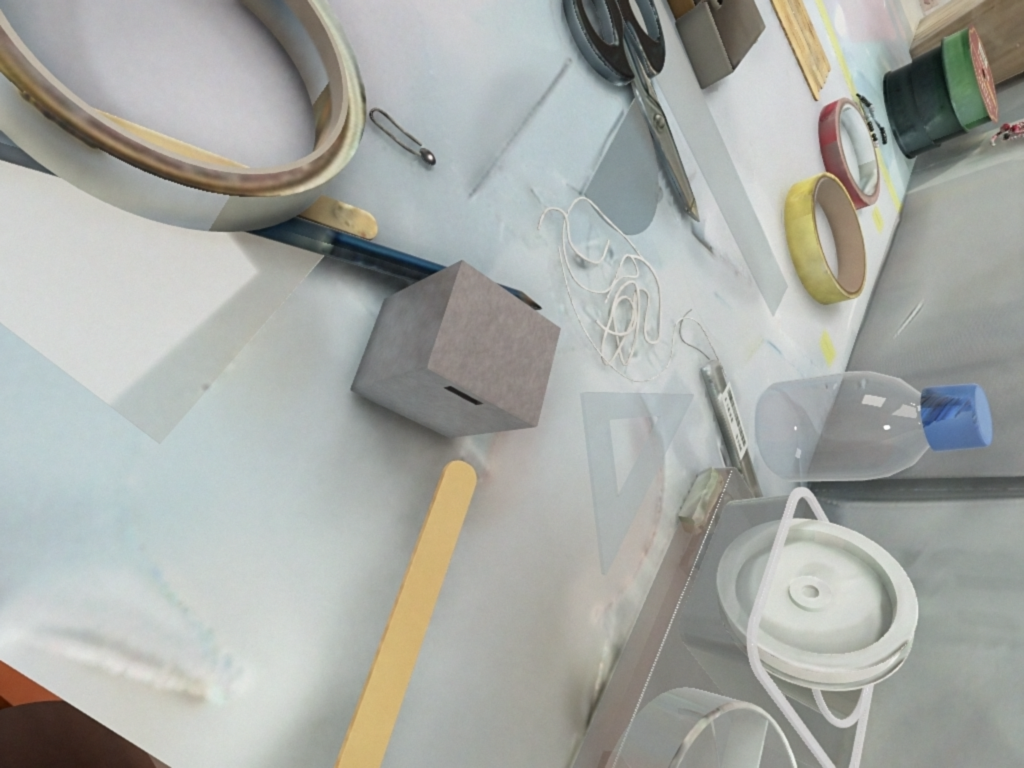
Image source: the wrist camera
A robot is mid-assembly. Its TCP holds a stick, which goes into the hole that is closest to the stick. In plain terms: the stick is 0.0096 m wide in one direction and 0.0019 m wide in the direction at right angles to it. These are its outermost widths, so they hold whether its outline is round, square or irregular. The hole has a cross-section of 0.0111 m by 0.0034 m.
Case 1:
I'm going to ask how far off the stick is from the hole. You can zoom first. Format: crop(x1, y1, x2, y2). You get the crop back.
crop(340, 310, 610, 580)
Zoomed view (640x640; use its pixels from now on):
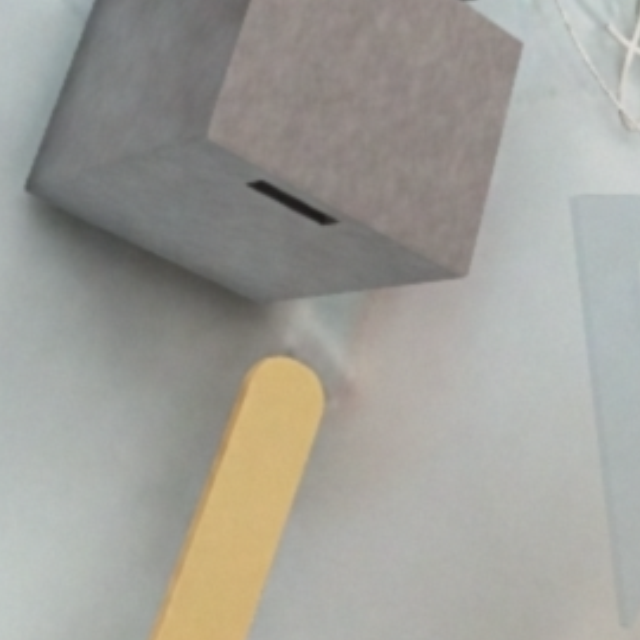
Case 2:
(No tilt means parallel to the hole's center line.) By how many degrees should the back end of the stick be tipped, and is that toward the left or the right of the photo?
4°, toward the right.
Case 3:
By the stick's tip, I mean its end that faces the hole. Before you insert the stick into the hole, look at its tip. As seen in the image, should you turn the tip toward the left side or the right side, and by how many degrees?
The left side, 4 degrees
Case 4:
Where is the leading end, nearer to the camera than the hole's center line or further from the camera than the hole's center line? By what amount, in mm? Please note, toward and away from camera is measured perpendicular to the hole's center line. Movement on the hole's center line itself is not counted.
further, 7 mm
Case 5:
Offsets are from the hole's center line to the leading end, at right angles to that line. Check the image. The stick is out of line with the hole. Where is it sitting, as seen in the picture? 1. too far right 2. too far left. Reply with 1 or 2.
1
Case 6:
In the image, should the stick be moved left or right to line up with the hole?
Left
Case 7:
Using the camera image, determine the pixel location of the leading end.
(295, 362)
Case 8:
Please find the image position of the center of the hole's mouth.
(293, 203)
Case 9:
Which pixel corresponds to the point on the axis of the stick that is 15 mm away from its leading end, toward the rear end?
(248, 496)
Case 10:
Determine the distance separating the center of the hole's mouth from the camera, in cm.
15.2 cm
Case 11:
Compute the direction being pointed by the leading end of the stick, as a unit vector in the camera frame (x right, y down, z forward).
[0.29, -0.87, 0.40]
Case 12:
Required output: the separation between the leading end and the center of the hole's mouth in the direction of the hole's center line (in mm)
15 mm
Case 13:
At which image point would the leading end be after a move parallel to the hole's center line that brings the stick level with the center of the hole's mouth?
(331, 235)
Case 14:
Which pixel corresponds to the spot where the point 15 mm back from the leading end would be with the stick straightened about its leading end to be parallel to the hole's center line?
(257, 499)
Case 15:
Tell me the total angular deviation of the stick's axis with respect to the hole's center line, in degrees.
4 deg
